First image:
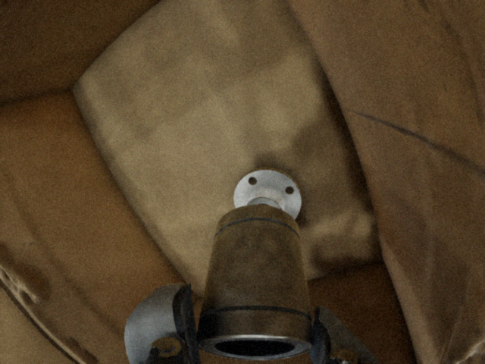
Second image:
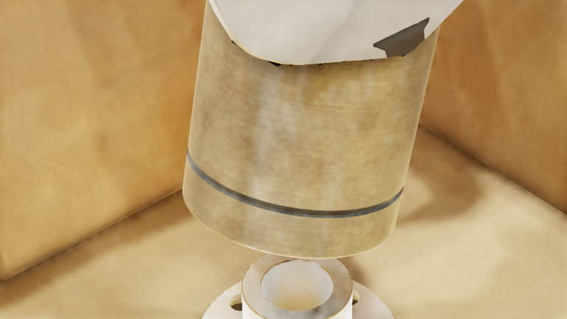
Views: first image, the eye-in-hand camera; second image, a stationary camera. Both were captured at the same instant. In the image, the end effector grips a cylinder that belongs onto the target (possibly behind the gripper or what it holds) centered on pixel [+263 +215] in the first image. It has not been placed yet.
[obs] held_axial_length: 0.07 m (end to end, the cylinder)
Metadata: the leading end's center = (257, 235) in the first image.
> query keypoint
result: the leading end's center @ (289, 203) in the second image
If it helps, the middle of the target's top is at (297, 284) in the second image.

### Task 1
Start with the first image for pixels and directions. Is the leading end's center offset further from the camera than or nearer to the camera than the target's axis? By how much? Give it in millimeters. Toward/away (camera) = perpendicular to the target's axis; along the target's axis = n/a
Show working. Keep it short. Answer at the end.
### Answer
The first image: leading end at (257, 235), target at (263, 215)
The second image: leading end at (289, 203), target at (297, 284)
Let g be the gap along the axis, d the offset away from the first image's camera, and s the offset to the right in the first image
s ≈ -0.2 mm
In the first image it looks 13.0 mm out along the axis: 0.53 g + 0.85 d = 13.0
In the second image it looks 19.2 mm out along the axis: 0.72 g + 0.03 d + 0.7 s = 19.2
Solving: g = 26.9 mm, d = -1.5 mm
Final answer: 1.5 mm nearer

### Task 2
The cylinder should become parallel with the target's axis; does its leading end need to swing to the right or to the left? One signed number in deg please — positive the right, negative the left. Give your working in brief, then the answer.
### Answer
Leading end at (257, 235)
50 mm back along its center line: (255, 312)
If it were straight, that would be at (237, 299)
The difference has a component of 21.9 px to the right
At about 2.18 px/mm, that's 21.9 / 2.18 = 10.0 mm
Its rear end leans asin(10.0 / 50) = 12° that way, so its leading end points to the left
Final answer: +12

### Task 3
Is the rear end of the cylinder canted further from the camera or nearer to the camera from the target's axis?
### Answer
further
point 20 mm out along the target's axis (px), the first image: (258, 231)
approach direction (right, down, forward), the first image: [0.22, -0.38, 0.90]
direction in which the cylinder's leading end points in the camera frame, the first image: [0.05, -0.58, 0.81]
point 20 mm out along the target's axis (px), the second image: (296, 225)
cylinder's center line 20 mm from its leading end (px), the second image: (302, 127)
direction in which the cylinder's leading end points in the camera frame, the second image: [-0.15, 0.89, 0.42]
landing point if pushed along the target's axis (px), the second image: (290, 285)
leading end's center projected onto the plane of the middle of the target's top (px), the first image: (263, 213)
